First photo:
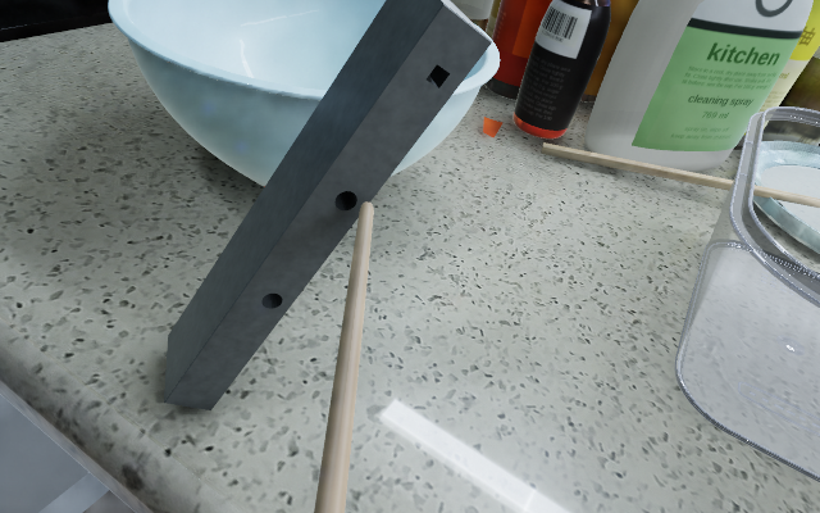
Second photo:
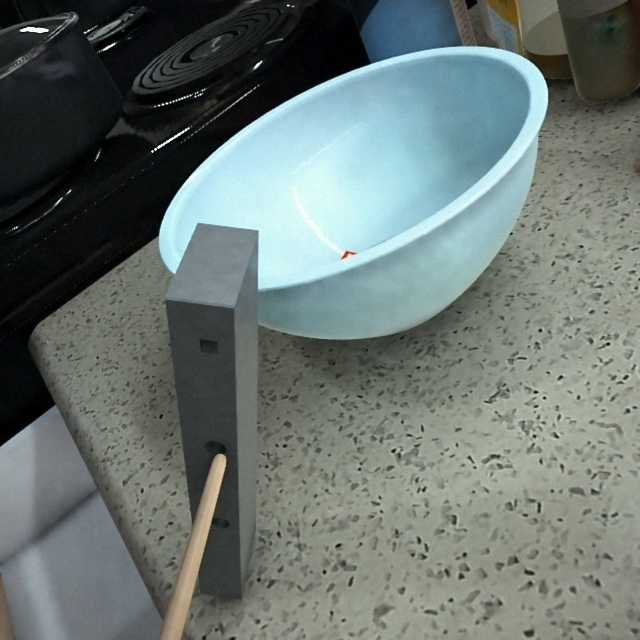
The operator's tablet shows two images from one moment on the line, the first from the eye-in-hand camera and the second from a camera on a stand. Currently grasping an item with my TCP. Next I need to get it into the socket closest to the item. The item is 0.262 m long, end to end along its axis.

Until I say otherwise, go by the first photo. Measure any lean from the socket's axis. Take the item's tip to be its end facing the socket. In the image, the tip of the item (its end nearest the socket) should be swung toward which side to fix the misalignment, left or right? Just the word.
left
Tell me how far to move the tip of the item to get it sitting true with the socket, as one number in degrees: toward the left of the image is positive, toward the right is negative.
20.9°
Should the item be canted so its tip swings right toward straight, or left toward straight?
Left
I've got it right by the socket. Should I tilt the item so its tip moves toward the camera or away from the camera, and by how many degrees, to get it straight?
Tip away from the camera, 11.7°
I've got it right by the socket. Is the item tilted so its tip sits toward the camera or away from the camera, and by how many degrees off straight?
Tip toward the camera, 11.7°
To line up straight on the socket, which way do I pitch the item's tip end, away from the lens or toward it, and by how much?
Away from the lens, 11.7°
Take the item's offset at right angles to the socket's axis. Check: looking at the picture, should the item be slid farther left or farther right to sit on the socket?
Farther left
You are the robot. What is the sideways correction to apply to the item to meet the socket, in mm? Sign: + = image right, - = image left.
-5 mm
